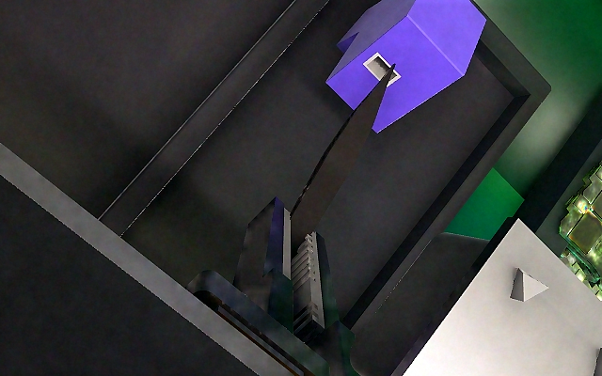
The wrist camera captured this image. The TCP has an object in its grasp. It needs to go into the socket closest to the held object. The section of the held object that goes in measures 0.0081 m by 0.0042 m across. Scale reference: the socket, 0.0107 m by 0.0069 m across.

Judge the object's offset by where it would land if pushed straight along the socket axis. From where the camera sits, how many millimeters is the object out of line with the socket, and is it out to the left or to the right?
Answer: 3.0 mm, to the right

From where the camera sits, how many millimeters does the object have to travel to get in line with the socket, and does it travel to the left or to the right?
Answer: 3.0 mm, to the left

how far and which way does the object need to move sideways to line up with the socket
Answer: 3.0 mm left

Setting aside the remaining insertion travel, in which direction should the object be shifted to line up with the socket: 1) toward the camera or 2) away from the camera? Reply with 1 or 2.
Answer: 2

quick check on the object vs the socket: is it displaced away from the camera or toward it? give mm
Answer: toward the camera, 6.9 mm

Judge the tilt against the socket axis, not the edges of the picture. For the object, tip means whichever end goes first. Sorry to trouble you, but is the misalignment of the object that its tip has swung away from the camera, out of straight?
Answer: No

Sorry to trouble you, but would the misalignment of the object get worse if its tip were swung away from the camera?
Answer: No
